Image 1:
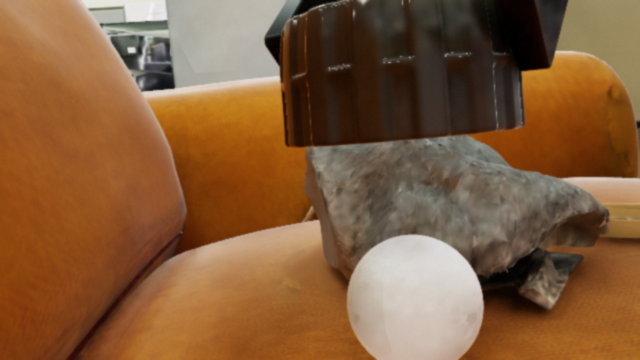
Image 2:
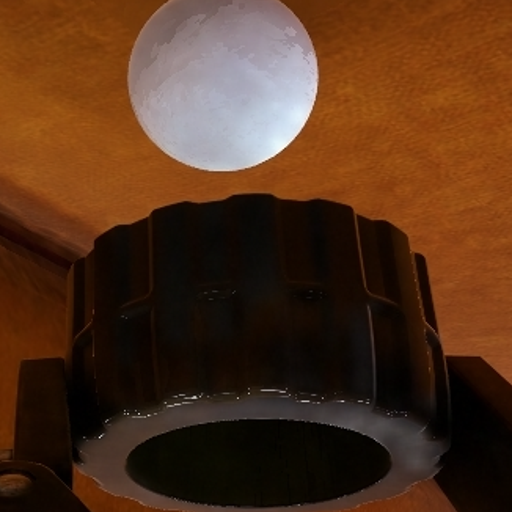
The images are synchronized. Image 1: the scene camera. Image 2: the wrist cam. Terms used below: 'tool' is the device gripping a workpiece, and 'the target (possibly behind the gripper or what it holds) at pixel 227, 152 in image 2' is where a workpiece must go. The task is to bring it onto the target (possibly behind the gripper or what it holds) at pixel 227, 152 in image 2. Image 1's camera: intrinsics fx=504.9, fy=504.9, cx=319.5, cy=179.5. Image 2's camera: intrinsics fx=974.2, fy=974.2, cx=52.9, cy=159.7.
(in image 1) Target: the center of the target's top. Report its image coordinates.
(409, 237)
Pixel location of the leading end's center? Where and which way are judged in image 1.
(401, 138)
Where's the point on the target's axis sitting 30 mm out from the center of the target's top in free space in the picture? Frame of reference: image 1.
(401, 129)
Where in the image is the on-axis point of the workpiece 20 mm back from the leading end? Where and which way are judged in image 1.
(395, 62)
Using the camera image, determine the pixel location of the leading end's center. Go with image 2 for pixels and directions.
(241, 288)
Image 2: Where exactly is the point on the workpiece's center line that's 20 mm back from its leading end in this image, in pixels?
(250, 396)
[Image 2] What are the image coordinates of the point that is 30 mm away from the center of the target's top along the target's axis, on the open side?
(239, 293)
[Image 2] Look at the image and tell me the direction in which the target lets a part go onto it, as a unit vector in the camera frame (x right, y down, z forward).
[0.04, -0.81, 0.58]
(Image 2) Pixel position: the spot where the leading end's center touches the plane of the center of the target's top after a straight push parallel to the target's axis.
(230, 159)
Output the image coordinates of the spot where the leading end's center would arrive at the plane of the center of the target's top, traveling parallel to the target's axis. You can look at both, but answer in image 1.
(407, 239)
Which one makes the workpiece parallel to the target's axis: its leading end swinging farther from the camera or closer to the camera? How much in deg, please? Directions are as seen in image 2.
1° closer
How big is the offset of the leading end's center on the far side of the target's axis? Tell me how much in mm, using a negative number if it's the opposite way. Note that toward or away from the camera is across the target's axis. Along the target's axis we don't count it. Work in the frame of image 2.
3
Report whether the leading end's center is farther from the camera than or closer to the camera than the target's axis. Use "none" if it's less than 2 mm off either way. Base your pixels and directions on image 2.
farther
